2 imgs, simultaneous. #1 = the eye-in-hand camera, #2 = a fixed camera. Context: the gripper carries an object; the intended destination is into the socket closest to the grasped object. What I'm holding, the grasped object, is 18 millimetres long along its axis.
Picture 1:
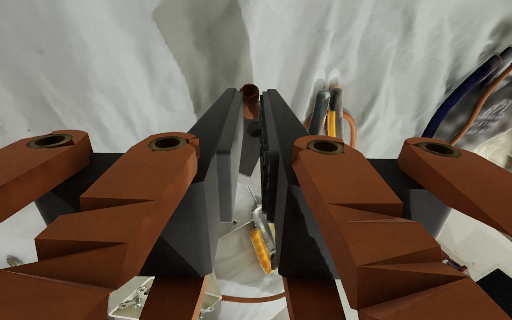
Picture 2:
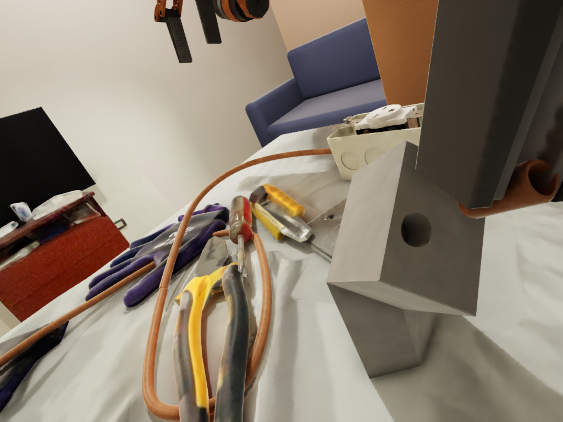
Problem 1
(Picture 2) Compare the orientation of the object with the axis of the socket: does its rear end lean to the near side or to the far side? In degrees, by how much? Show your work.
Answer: Leading end at (470, 201)
10 mm back along its center line: (506, 190)
If it were straight, that would be at (511, 189)
The difference has a component of 4.0 px to the near side
At about 3.37 px/mm, that's 4.0 / 3.37 = 1.2 mm
Its rear end leans asin(1.2 / 10) = 7° that way, so its leading end points to the far side
=> 7° to the near side

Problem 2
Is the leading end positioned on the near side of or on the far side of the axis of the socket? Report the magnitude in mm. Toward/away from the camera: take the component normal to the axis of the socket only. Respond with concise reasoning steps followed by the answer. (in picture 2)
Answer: Picture 2: leading end at (470, 201), socket at (416, 229)
Picture 1: leading end at (252, 113), socket at (256, 128)
Let g be the gap along the axis, d the offset away from picture 2's camera, and s the offset downward in picture 2
s ≈ -3.3 mm
In picture 2 it looks 13.3 mm out along the axis: 0.66 g + 0.75 d + 0.02 s = 13.3
In picture 1 it looks 0.9 mm across the axis (right is positive): -0.99 d + 0.17 s = 0.9
Solving: g = 21.9 mm, d = -1.5 mm
=> 1.5 mm to the near side
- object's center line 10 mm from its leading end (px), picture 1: (250, 101)
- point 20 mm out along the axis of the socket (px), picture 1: (249, 110)
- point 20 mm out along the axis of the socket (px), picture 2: (472, 215)
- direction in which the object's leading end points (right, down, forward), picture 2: [-0.17, 0.21, 0.96]
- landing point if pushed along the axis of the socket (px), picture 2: (408, 219)
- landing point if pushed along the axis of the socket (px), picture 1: (259, 133)
